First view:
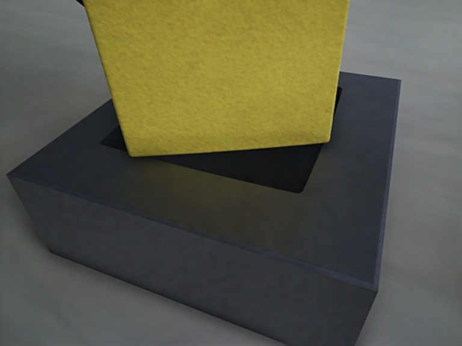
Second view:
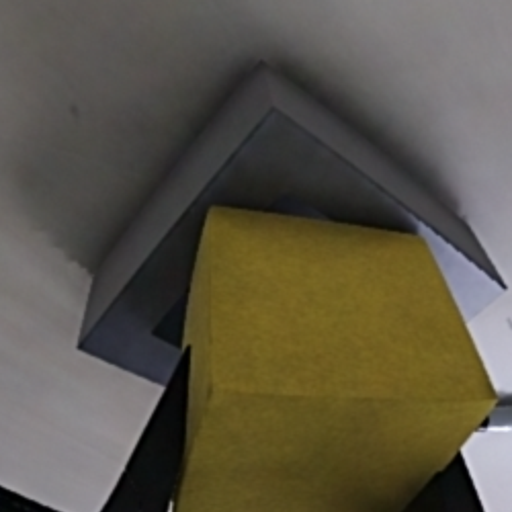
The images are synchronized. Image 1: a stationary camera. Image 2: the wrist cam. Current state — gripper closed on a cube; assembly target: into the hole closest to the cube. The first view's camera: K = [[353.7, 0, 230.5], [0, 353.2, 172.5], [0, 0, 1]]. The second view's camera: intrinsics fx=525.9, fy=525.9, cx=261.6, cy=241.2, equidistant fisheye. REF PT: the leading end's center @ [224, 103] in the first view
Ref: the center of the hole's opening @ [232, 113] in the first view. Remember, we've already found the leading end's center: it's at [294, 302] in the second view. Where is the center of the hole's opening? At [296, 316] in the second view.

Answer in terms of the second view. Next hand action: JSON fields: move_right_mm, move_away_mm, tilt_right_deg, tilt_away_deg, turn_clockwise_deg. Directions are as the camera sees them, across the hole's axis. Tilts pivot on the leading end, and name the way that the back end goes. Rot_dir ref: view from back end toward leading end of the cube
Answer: {"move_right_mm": -0.1, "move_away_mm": 6.8, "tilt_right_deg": 1, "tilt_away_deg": 0, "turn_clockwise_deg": 26}
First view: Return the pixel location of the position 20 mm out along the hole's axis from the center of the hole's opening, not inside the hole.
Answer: [231, 57]
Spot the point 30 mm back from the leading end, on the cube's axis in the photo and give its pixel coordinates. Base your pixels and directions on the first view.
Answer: [219, 16]
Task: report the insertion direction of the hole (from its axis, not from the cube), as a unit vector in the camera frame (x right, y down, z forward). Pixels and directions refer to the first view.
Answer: [0.03, 0.77, 0.64]
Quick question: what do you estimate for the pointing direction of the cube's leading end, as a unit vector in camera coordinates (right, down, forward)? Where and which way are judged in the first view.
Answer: [0.04, 0.77, 0.64]
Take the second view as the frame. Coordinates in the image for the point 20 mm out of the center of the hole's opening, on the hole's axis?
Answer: [305, 366]
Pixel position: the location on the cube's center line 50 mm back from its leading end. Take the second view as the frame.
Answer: [316, 448]
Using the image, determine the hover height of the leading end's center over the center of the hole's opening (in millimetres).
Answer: 0.7 mm
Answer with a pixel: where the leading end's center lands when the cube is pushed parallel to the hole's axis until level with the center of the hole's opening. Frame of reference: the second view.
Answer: [294, 300]
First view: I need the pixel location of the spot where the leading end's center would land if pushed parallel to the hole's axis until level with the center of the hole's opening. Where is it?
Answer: [224, 104]
